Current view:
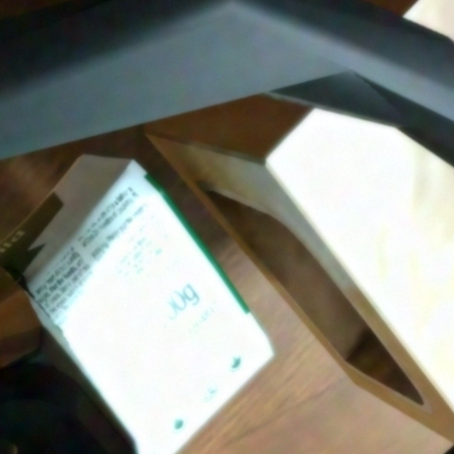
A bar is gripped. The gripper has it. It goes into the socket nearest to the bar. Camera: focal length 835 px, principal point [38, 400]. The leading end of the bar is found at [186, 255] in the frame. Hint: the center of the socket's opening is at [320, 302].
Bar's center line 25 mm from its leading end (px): [103, 338]
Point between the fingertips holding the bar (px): [47, 379]
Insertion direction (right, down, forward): [0.69, -0.72, -0.10]
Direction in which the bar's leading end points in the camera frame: [0.71, -0.71, 0.04]
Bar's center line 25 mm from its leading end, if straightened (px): [104, 341]

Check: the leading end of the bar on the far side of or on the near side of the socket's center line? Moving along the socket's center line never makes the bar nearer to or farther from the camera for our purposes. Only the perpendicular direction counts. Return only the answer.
Far side

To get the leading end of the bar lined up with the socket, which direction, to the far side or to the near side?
Near side

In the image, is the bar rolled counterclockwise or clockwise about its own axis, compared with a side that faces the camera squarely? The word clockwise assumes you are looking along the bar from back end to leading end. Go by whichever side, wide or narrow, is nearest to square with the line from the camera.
Clockwise

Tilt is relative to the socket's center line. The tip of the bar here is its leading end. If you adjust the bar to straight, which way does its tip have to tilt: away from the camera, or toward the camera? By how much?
Toward the camera, 8 degrees

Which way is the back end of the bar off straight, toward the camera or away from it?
Toward the camera, by 8°.
